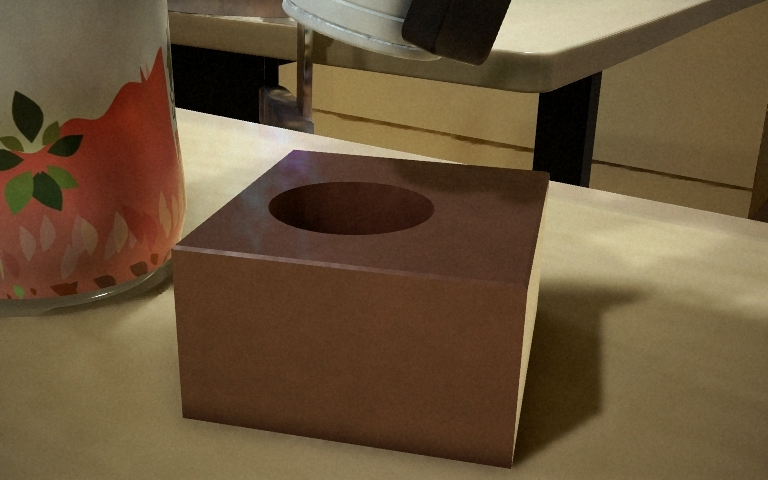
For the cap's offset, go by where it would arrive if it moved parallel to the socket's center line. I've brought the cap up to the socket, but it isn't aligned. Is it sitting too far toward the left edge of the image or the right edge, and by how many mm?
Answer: The right edge, 1.8 mm
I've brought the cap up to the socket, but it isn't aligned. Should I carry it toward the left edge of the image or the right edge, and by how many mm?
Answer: The left edge, 1.8 mm
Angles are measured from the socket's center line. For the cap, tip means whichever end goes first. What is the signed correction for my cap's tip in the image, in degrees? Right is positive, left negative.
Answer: 15.3°
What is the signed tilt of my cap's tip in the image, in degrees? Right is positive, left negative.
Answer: -15.3°
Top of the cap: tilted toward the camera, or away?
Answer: Toward
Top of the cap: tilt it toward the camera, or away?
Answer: Away
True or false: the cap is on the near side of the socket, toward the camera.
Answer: False
